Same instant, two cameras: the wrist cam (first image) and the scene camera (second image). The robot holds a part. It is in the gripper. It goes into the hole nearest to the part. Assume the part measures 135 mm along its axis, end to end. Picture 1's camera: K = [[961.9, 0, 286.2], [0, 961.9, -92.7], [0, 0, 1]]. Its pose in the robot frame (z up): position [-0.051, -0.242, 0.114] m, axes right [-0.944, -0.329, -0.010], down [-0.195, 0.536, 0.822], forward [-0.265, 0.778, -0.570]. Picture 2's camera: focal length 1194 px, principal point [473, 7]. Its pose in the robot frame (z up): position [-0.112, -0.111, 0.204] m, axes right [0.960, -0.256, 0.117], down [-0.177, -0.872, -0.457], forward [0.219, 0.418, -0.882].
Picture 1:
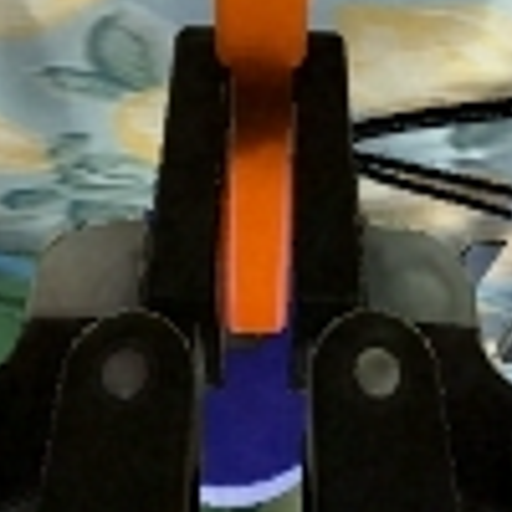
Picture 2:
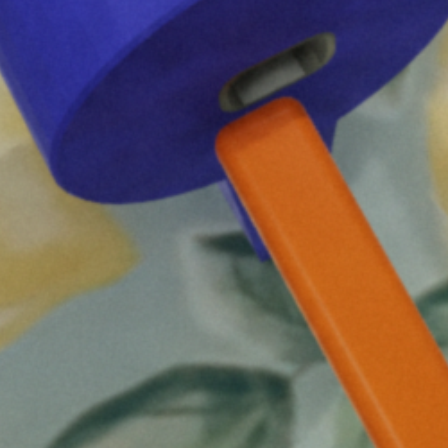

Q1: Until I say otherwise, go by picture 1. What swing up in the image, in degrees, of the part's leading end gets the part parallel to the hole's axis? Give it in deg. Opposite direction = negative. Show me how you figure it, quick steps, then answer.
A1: Leading end at [256, 318]
50 mm back along its center line: [258, 188]
If it were straight, that would be at [257, 242]
The difference has a component of 56.0 px up in the image
At about 6.78 px/mm, that's 56.0 / 6.78 = 8.3 mm
Its tail end leans asin(8.3 / 50) = 10° that way, so its leading end points down in the image
So: 10
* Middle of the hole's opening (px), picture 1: [229, 321]
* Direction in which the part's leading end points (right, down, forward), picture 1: [-0.03, 0.70, 0.72]
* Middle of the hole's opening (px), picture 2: [278, 72]
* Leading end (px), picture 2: [250, 114]
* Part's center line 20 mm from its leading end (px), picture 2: [335, 267]
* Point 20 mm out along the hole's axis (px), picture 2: [364, 215]
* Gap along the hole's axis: 3.0 mm
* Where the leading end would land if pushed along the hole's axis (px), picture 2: [238, 92]
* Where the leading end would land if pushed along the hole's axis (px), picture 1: [256, 321]
